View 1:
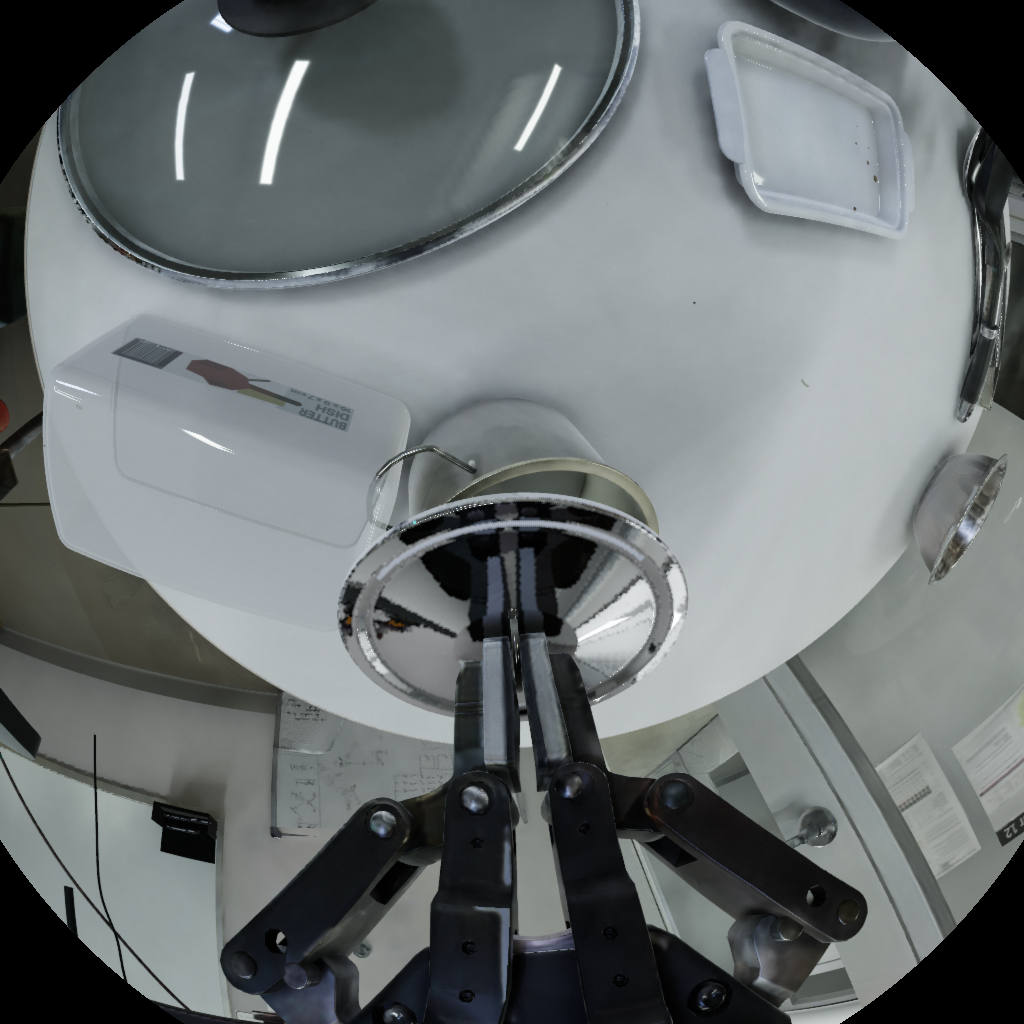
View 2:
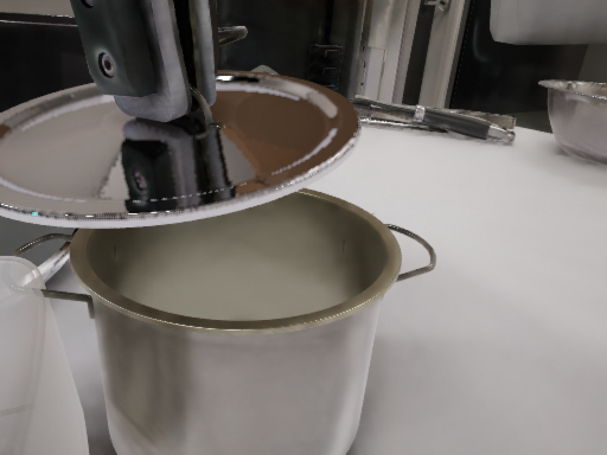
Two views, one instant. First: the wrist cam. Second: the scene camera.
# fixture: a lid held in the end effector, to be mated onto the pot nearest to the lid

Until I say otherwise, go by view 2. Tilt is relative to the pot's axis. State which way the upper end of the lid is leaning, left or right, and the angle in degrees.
Left, 6.7 degrees

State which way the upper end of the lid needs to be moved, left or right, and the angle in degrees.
Right, 6.7 degrees

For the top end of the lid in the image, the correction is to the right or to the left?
right

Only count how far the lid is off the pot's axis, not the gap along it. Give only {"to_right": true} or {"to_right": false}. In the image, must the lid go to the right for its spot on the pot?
{"to_right": true}

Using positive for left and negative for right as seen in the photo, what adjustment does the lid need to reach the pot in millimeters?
-19.7 mm

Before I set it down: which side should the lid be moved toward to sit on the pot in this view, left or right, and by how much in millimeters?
Right, 19.7 millimeters

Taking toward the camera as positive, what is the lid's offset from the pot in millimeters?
3.2 mm

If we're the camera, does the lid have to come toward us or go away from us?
away from us

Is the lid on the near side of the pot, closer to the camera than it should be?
Yes

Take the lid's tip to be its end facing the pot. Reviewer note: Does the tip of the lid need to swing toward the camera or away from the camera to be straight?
The tip needs to swing 6.9° toward the camera.

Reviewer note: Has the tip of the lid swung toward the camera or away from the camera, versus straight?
The tip has swung 6.9° away from the camera.

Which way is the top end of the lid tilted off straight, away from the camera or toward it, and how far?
Toward the camera, 6.9 degrees
